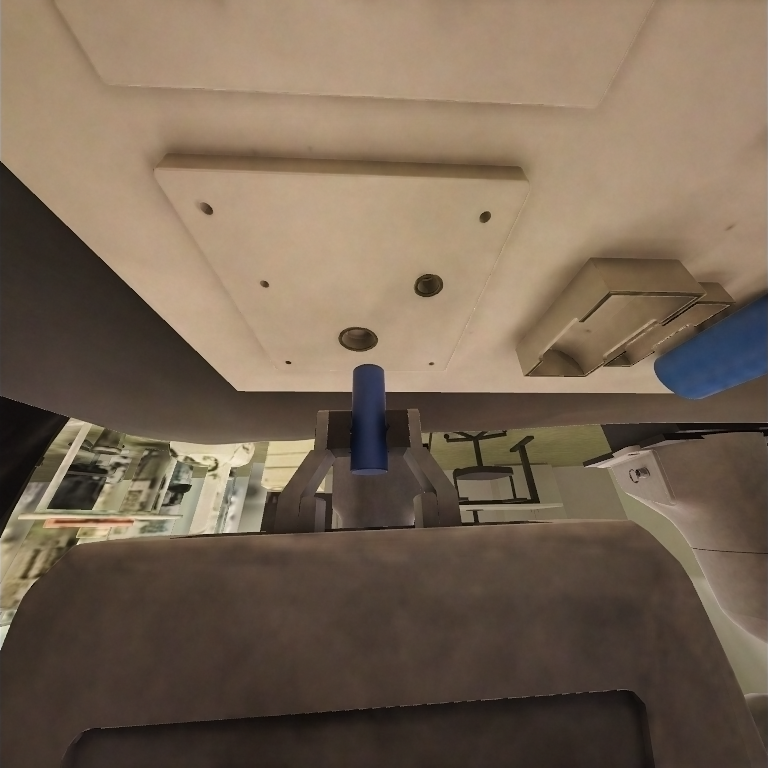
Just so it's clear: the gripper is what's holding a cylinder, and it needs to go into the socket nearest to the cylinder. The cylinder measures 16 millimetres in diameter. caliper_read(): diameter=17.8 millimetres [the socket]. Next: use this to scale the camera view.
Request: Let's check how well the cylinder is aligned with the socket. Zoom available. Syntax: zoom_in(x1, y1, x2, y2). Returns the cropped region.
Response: zoom_in(290, 260, 530, 500)
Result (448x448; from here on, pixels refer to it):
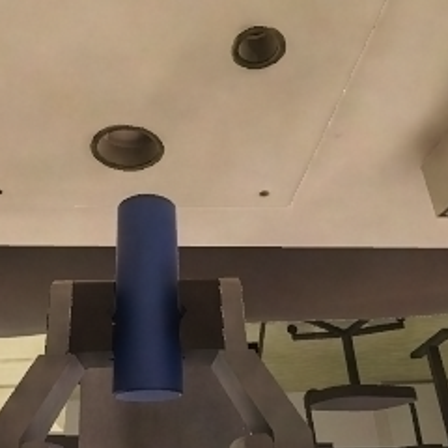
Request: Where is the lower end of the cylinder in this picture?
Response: (146, 208)
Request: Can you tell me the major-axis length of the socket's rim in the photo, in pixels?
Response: 61 px
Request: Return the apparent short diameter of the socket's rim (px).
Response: 37 px
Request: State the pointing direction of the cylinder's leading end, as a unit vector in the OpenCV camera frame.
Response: [-0.04, -0.88, 0.47]
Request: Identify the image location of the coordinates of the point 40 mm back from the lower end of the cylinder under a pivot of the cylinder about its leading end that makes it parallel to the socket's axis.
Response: (144, 356)
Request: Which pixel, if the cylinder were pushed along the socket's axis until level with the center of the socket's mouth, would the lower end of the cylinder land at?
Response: (147, 146)
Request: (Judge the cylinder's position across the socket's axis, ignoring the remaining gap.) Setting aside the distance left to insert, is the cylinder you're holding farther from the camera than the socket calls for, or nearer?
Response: Nearer
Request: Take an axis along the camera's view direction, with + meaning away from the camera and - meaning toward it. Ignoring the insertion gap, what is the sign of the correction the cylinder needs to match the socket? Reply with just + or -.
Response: +
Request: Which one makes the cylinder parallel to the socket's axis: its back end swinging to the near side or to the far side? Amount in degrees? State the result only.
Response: 0 degrees
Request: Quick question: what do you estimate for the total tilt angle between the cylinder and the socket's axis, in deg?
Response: 1 degree
